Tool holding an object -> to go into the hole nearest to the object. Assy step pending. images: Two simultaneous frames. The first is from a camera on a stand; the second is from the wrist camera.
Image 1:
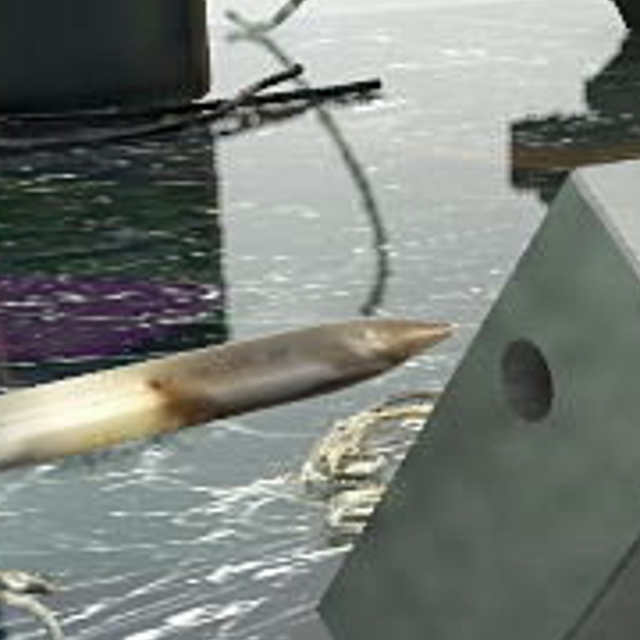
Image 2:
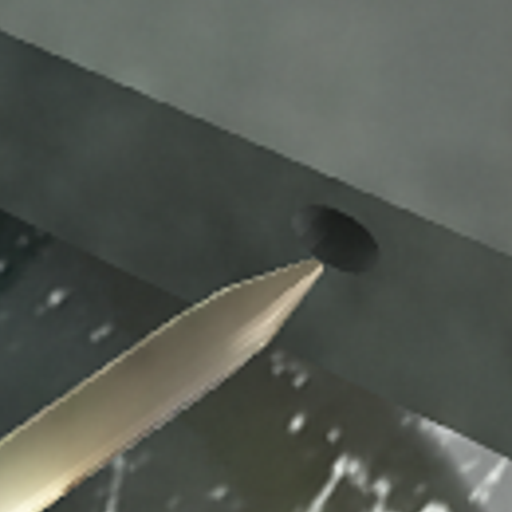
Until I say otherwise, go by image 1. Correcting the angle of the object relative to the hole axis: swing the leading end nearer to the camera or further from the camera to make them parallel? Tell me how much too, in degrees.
11.8° further
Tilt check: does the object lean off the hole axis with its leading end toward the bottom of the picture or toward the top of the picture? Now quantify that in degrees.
0.4° up
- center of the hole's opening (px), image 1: [526, 380]
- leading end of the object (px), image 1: [449, 329]
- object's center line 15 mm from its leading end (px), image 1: [256, 372]
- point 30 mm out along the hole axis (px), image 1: [171, 464]
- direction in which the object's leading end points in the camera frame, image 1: [0.85, -0.23, 0.47]
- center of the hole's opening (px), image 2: [336, 239]
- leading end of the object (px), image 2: [317, 265]
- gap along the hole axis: 5.3 mm
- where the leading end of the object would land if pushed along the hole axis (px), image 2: [367, 208]
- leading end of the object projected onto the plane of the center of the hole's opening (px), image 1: [506, 317]
